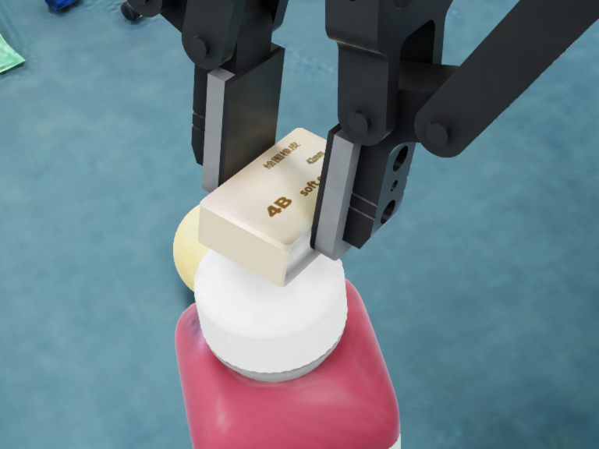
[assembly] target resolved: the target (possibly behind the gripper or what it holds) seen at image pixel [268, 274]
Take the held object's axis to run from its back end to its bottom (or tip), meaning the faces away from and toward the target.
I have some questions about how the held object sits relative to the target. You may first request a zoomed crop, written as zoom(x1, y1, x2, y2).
zoom(60, 79, 430, 449)
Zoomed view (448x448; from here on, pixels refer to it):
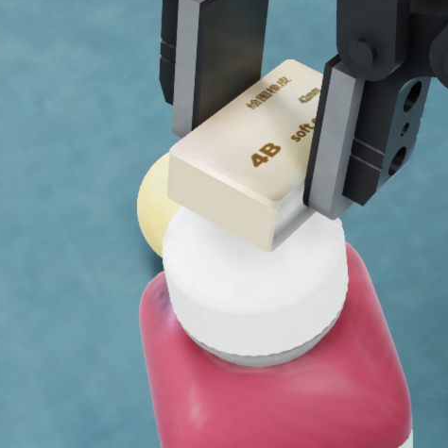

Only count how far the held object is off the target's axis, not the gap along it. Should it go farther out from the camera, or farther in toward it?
Farther in toward the camera, 7.5 mm.

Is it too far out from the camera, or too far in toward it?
Too far out from the camera, 7.5 mm.

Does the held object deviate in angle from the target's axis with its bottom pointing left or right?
Left

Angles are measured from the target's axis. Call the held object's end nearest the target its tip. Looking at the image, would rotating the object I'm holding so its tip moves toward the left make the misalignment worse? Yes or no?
Yes

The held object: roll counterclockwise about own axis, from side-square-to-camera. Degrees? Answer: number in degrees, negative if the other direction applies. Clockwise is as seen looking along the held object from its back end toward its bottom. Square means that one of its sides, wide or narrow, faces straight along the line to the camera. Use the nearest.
-30

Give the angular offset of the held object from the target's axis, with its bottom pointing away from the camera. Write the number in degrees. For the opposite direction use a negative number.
-4
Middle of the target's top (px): (252, 236)
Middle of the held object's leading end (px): (276, 172)
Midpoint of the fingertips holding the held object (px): (280, 132)
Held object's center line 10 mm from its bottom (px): (281, 136)
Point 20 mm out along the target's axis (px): (242, 172)
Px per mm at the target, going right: 4.6
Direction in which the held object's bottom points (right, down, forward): [-0.11, 0.75, 0.65]

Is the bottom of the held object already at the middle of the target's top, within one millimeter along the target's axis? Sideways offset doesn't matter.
No
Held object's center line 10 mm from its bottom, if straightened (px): (272, 139)
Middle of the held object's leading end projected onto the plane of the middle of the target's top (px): (280, 206)
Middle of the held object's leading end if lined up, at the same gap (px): (246, 202)
